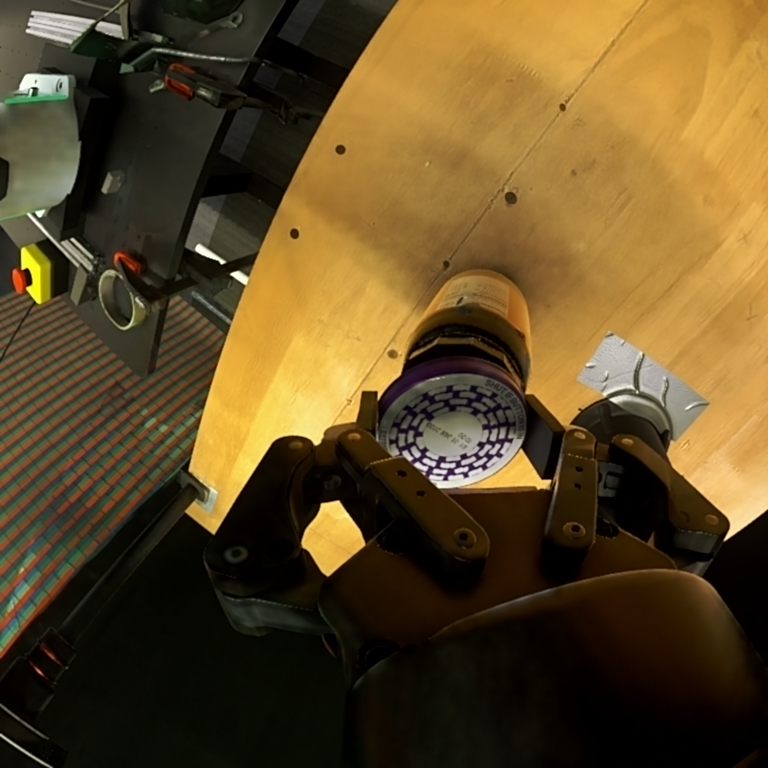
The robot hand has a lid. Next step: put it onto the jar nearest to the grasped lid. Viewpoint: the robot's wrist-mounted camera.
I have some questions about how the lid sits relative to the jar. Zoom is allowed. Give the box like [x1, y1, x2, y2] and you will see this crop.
[300, 270, 580, 550]
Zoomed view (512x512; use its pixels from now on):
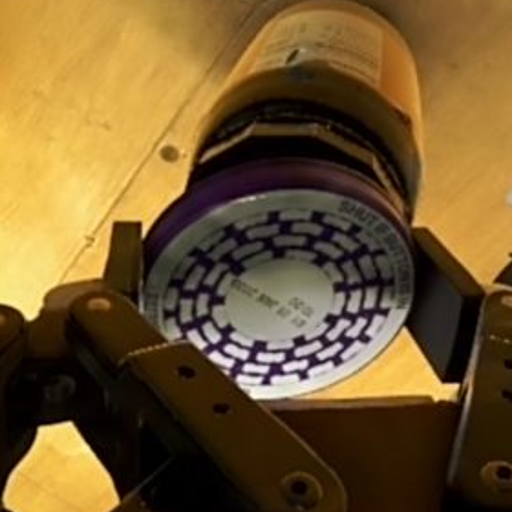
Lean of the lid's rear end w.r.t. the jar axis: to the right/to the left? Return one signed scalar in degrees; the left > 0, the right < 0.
-18
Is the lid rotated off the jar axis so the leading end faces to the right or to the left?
Left
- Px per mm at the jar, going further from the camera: 3.3
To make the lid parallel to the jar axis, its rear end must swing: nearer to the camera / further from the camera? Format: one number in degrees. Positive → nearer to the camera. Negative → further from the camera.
+1
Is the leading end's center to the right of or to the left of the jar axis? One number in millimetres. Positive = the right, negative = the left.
0
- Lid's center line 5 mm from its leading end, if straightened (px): (271, 293)
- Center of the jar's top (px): (287, 240)
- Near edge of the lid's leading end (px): (310, 157)
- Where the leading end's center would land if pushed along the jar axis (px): (287, 239)
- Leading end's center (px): (275, 281)
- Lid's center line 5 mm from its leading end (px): (278, 295)
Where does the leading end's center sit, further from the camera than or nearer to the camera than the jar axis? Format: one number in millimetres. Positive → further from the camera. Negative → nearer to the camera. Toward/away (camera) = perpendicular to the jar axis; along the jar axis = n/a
0
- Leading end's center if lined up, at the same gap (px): (275, 282)
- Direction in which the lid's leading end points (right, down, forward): [-0.01, -0.55, 0.83]
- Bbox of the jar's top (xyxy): [177, 133, 403, 331]
